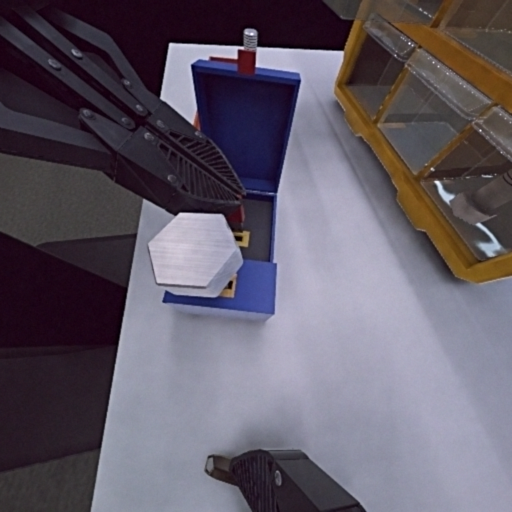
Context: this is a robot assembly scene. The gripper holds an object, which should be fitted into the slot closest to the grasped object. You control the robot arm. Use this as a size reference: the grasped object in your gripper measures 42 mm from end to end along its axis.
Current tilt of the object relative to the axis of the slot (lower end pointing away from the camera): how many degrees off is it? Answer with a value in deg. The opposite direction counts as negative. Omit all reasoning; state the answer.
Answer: -4
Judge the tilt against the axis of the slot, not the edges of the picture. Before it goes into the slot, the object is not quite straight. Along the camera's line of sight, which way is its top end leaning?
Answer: Away from the camera
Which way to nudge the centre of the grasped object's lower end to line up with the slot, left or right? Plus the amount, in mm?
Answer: Left, 1.7 mm
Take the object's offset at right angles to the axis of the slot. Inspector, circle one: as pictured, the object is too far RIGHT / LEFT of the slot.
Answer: Right
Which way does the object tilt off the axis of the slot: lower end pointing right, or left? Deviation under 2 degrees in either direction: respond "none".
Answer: Right
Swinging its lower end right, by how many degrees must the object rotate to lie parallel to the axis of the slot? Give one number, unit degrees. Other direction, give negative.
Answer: -6
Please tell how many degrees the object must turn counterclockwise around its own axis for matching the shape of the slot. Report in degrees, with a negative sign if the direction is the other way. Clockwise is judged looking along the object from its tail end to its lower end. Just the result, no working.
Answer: 5
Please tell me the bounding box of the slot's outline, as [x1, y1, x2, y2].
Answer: [228, 233, 243, 241]
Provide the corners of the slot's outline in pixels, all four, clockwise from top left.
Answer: (229, 233), (243, 235), (242, 241), (228, 240)
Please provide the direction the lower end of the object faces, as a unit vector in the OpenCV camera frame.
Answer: [0.04, 0.48, 0.87]
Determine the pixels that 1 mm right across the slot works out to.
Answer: 1.0
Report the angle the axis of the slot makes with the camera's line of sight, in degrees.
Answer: 31 degrees
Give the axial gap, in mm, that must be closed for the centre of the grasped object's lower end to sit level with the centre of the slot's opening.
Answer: 12.4 mm
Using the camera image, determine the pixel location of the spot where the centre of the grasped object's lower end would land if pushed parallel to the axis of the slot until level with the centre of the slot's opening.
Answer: (237, 237)
